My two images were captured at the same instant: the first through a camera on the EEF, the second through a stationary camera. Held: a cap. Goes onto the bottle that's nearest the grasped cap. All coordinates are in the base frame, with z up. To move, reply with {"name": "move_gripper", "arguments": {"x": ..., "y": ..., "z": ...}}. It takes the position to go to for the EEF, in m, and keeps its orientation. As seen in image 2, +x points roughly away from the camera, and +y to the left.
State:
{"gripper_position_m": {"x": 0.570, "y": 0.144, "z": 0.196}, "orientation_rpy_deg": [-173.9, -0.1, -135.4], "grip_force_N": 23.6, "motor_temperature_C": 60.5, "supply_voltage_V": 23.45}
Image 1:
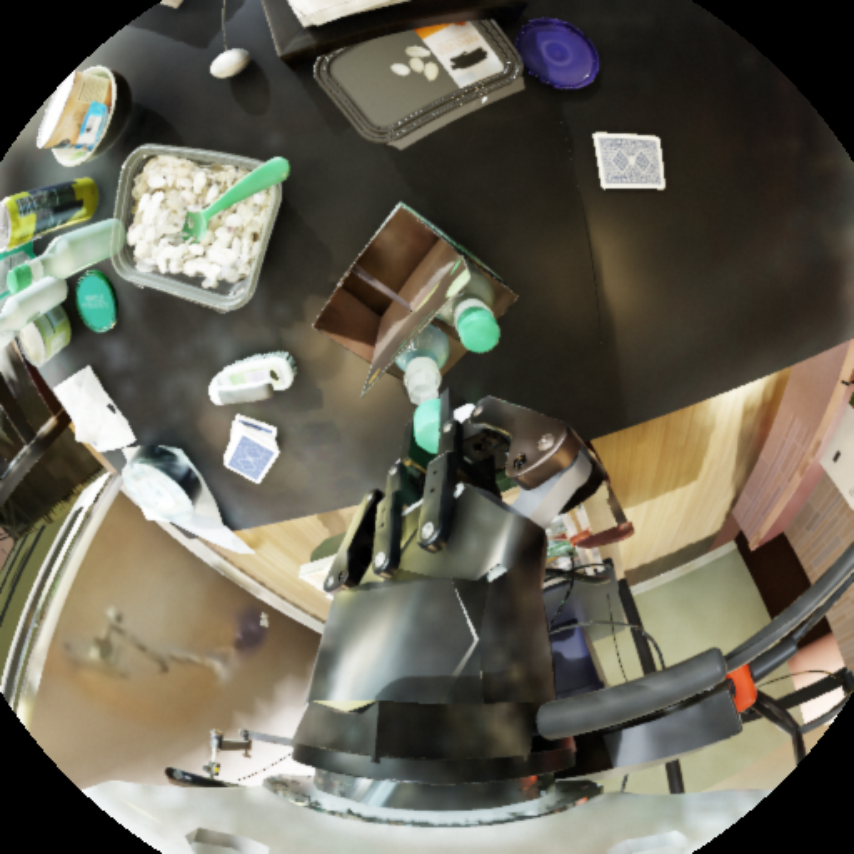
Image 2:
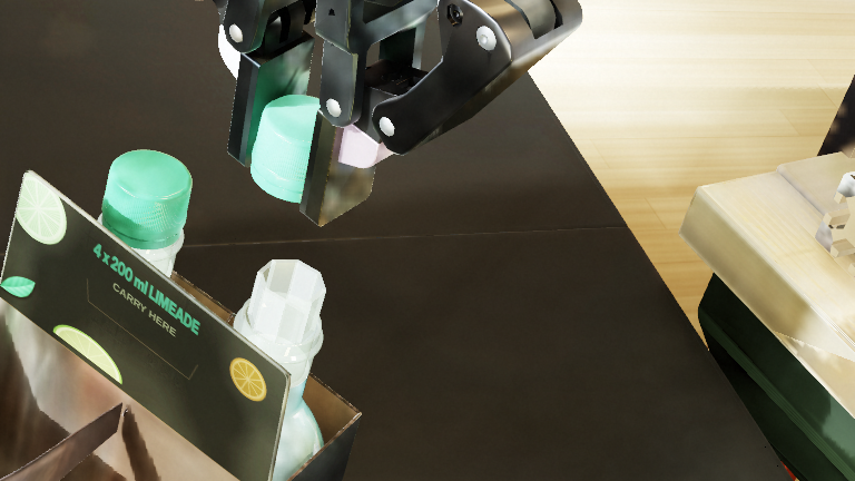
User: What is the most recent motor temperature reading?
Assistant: 60.5 C
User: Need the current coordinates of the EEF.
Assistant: {"x": 0.570, "y": 0.144, "z": 0.196}
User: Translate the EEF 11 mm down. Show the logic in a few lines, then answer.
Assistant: Now at {"x": 0.570, "y": 0.144, "z": 0.196}
Move by {"x": 0.000, "y": 0.000, "z": -0.011}
x: 0.570 + 0.000 = 0.570
y: 0.144 + 0.000 = 0.144
z: 0.196 - 0.011 = 0.185
So: {"name": "move_gripper", "arguments": {"x": 0.570, "y": 0.144, "z": 0.185}}
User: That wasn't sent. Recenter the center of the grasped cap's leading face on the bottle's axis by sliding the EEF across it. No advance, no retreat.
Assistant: {"name": "move_gripper", "arguments": {"x": 0.564, "y": 0.138, "z": 0.196}}
